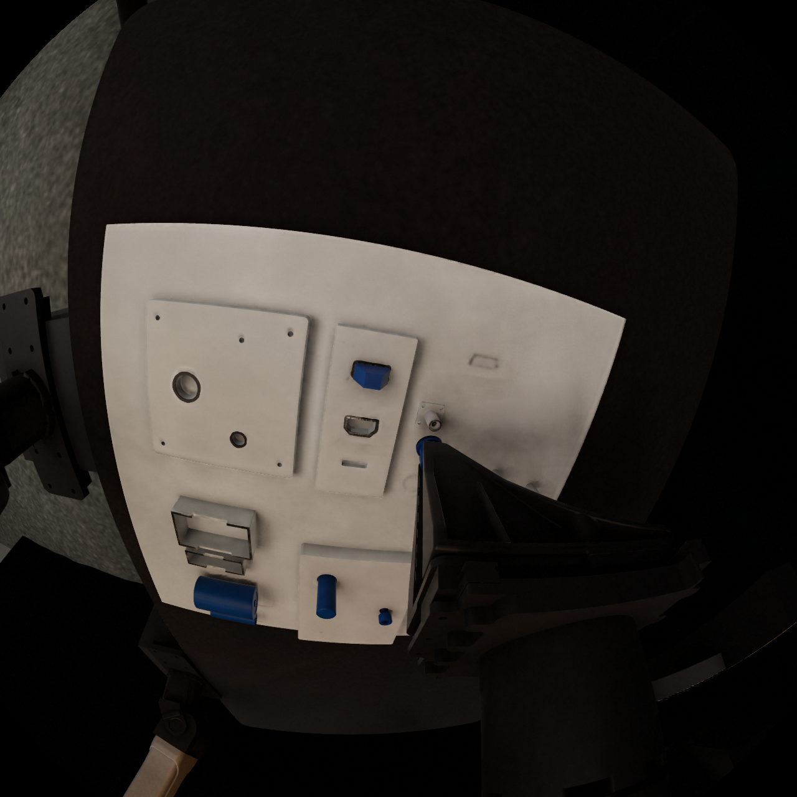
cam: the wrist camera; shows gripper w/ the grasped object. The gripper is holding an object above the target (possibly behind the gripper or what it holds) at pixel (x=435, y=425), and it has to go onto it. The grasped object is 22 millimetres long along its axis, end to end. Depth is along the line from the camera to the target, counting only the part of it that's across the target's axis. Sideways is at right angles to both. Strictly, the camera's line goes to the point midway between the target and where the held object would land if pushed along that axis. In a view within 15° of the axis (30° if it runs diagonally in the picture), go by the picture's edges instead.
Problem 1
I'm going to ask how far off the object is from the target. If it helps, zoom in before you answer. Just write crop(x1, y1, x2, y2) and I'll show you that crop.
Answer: crop(360, 380, 460, 480)
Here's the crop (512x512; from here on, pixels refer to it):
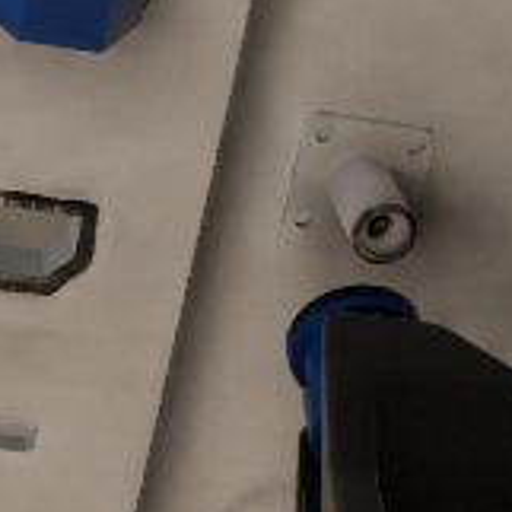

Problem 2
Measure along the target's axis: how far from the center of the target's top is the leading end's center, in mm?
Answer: 34.2 mm

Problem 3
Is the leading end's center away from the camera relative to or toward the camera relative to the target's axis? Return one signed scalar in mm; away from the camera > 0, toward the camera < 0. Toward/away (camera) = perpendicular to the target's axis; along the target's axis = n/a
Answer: -10.0

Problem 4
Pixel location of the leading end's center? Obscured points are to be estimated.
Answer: [353, 335]

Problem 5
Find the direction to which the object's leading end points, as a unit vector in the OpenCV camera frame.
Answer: [-0.09, -0.54, 0.84]

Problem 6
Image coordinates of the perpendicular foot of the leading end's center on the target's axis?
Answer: [453, 377]

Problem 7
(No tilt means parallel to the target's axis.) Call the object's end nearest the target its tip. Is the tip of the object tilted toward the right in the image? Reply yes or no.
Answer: yes

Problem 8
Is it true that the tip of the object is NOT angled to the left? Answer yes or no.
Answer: yes

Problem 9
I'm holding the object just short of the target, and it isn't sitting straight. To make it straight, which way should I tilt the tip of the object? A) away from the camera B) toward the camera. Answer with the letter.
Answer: A

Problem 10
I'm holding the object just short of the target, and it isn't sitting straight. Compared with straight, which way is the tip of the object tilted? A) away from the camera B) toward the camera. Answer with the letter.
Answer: B

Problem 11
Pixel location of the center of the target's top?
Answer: [384, 235]

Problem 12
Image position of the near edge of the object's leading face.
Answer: [329, 287]

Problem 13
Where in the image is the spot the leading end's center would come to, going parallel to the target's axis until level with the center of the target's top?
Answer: [296, 195]
